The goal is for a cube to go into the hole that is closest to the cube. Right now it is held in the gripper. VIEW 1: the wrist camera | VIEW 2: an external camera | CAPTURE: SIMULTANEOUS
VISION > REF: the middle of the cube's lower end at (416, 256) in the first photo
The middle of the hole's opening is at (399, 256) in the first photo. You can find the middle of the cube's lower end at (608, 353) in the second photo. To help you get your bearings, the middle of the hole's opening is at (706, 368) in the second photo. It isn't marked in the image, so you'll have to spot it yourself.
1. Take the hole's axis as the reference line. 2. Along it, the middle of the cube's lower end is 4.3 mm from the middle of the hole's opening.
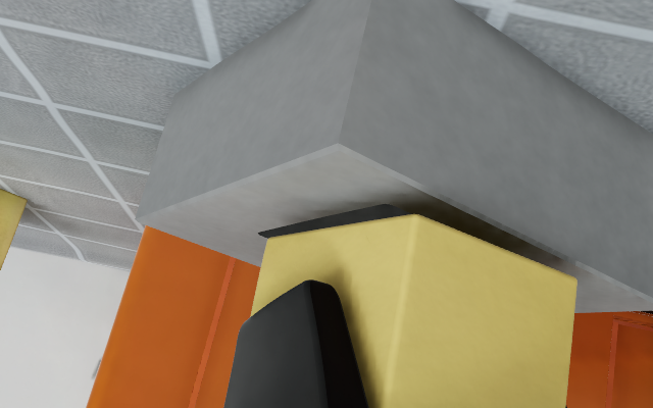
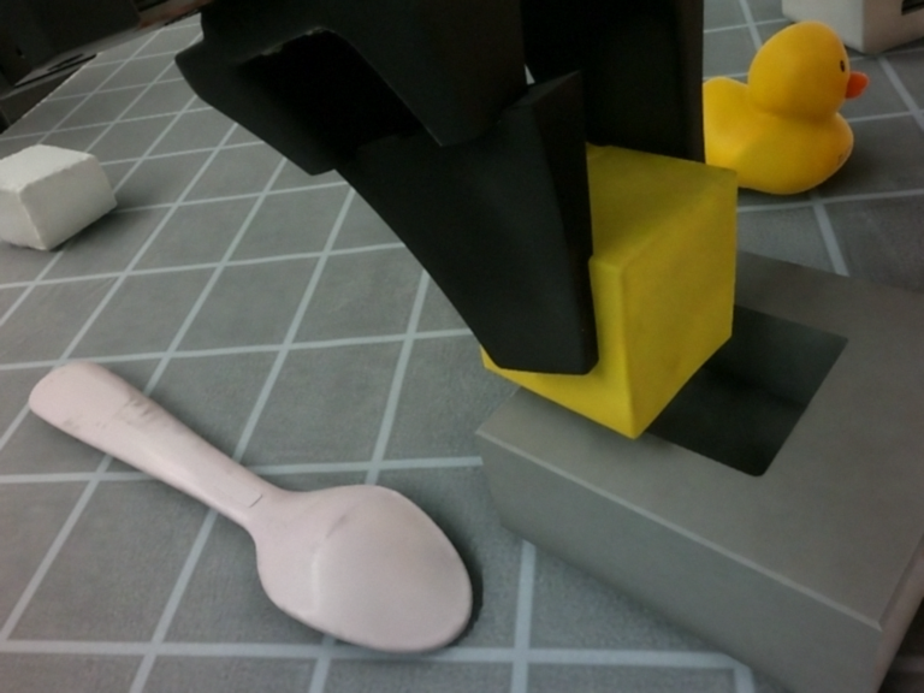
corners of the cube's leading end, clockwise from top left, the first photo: (266, 236), (415, 210), (579, 277), (416, 286)
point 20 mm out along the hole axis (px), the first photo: (378, 366)
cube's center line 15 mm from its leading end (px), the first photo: (402, 352)
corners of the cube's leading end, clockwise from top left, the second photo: (482, 368), (587, 284), (737, 337), (634, 442)
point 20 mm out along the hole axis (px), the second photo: (704, 284)
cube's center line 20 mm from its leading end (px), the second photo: (603, 266)
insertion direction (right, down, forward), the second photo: [0.20, 0.75, 0.63]
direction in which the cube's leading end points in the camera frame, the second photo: [0.16, 0.78, 0.60]
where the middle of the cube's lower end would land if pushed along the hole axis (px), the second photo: (610, 369)
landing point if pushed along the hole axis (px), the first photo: (421, 230)

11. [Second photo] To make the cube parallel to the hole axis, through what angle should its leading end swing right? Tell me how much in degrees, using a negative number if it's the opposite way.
+2

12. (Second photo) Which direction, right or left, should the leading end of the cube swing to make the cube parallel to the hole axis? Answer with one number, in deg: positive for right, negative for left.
+2

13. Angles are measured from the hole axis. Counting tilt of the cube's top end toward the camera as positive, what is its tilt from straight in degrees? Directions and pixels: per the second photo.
-3°

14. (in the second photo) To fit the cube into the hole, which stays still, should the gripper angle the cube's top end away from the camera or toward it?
Angle the top end 3 degrees toward the camera.

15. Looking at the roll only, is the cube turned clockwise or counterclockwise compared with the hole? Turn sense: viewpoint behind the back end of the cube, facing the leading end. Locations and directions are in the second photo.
clockwise

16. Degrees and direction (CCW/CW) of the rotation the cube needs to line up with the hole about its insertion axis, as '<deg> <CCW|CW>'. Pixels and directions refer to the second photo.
3 CCW

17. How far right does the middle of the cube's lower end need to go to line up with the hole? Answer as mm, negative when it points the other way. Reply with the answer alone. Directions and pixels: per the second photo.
+18.0

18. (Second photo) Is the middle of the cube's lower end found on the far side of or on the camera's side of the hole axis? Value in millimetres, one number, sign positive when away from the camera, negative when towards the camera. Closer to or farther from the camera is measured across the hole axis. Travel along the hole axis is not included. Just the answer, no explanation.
+1.2

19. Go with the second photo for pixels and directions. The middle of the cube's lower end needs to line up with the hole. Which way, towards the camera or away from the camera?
towards

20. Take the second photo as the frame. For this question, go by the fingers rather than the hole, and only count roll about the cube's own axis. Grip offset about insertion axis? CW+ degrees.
+6°

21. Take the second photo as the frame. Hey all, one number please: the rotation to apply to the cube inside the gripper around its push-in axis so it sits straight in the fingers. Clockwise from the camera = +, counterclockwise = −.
-6°

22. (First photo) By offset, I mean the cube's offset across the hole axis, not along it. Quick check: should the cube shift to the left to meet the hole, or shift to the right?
It should shift to the left.
